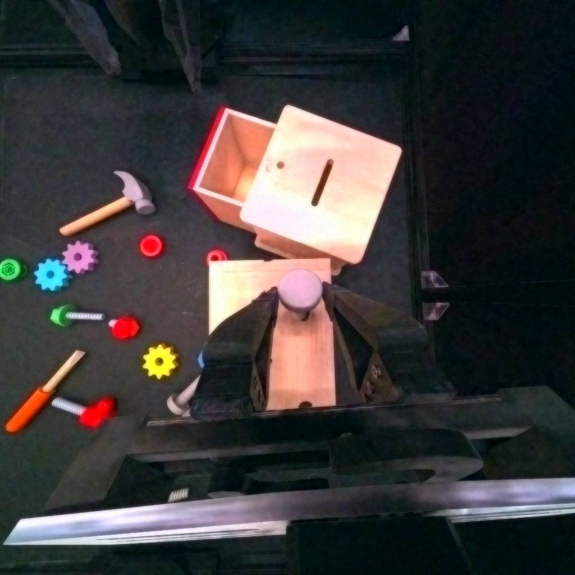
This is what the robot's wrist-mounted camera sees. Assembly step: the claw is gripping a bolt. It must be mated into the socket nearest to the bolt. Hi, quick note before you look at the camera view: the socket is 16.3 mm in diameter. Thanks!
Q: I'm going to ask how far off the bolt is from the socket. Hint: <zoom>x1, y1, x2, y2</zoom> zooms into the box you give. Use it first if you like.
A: <zoom>250, 270, 350, 370</zoom>
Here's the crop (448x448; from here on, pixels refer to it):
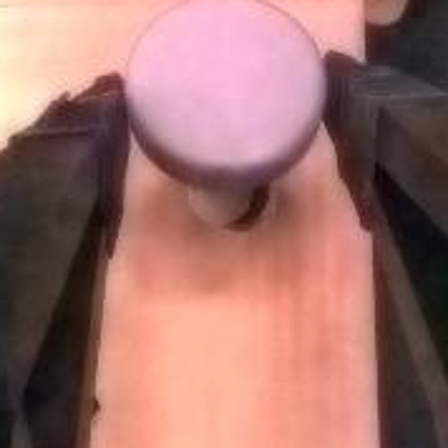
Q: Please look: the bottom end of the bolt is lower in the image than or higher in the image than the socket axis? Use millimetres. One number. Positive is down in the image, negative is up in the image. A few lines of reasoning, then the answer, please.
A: Leading end at (219, 195), socket at (240, 194)
Gap along the axis ≈ 4.6 mm
Pushed straight in, it lands at (218, 193)
Its miss has a component of 0.9 px up in the image
Scale that way ≈ 4.42 px/mm
Offset = 0.9 / 4.42 = 0.2 mm
Answer: -0.2
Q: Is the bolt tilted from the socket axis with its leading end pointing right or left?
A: Right
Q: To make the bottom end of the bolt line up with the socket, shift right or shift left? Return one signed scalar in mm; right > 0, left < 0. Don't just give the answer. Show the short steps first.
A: Leading end at (219, 195), socket at (240, 194)
Gap along the axis ≈ 4.6 mm
Pushed straight in, it lands at (218, 193)
Its miss has a component of 22.0 px left
Scale that way ≈ 4.4 px/mm
Offset = 22.0 / 4.4 = 5.0 mm
Answer: 5.0
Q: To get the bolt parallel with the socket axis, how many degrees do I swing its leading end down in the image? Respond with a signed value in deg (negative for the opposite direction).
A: -26
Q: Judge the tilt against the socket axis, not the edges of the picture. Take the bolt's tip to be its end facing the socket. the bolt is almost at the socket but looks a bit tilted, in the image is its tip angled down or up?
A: its tip is angled down.
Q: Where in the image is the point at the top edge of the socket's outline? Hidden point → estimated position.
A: (240, 158)
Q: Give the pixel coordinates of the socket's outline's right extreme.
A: (276, 194)
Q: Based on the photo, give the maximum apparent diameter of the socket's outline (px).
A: 73 px
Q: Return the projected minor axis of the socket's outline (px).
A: 71 px
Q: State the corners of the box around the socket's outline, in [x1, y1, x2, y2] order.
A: [204, 158, 276, 231]
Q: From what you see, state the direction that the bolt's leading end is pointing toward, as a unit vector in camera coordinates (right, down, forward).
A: [0.04, 0.48, 0.88]
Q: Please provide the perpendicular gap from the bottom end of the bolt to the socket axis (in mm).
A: 5.0 mm
